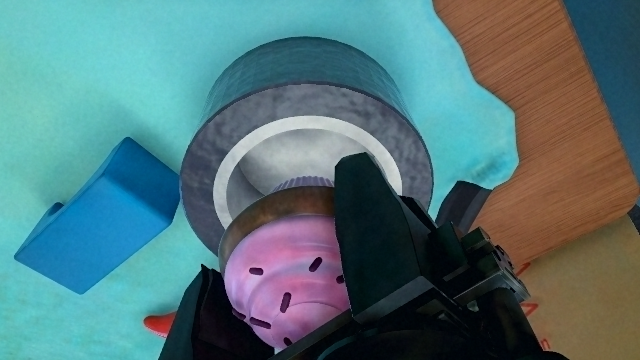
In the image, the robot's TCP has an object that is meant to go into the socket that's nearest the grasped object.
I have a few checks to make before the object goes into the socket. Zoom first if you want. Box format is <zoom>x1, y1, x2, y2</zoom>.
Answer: <zoom>150, 30, 480, 360</zoom>
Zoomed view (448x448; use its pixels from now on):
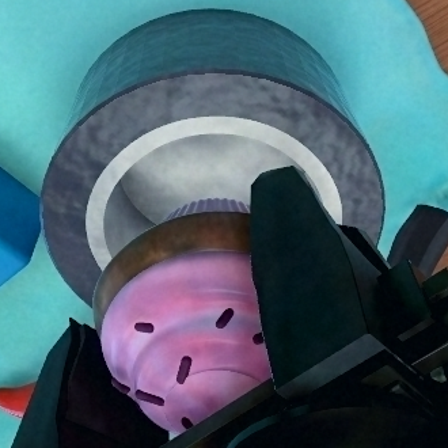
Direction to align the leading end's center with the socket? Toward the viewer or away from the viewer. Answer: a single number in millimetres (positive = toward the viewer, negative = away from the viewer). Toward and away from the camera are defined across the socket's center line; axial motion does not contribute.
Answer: 2.8
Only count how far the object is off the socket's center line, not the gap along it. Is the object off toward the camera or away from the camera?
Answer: away from the camera
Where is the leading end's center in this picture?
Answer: x=216, y=247
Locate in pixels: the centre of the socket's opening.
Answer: x=214, y=231
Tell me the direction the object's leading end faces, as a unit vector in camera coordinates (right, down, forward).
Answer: [-0.03, -0.56, 0.83]
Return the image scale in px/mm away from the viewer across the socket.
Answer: 3.2
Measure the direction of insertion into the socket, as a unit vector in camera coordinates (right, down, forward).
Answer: [-0.05, -0.58, 0.82]
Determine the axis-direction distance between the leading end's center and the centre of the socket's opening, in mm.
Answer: 2.9 mm
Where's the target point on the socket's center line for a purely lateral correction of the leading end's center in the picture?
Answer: x=215, y=239
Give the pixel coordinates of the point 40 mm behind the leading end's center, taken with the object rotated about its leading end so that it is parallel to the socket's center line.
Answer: x=222, y=384
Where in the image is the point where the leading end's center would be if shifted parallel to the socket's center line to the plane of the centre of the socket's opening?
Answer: x=216, y=240
